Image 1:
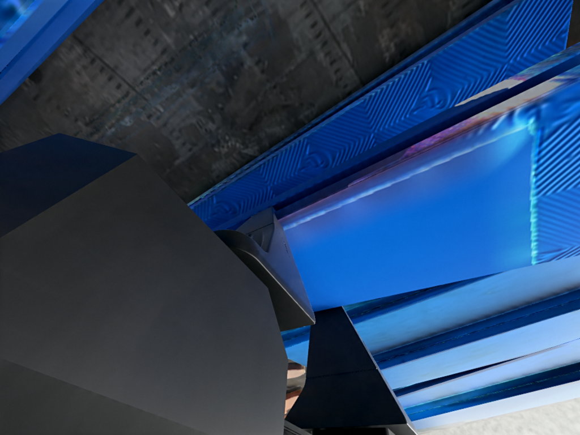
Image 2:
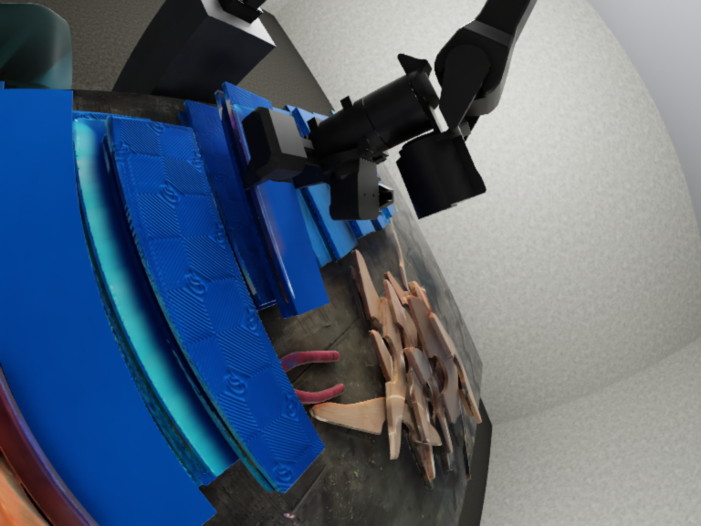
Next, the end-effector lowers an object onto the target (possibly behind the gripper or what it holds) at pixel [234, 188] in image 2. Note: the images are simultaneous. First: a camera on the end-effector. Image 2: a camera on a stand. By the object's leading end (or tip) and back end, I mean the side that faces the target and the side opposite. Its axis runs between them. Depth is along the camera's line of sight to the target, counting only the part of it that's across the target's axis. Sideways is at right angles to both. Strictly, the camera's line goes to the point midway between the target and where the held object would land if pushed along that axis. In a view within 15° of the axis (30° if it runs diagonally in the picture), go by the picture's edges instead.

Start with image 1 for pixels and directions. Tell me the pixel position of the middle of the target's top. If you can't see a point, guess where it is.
(306, 194)
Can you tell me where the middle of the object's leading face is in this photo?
(279, 244)
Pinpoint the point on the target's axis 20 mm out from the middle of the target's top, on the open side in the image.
(310, 210)
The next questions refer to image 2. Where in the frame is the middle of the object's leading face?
(259, 195)
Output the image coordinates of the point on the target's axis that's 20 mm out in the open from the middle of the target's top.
(244, 179)
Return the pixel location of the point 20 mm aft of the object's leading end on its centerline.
(271, 188)
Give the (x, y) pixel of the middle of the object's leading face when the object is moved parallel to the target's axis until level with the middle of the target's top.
(247, 206)
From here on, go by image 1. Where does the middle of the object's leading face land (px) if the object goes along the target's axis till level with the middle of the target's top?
(279, 221)
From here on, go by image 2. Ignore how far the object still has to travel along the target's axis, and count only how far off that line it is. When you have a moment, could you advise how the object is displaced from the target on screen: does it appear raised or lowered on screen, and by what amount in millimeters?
Lowered, 27.6 mm
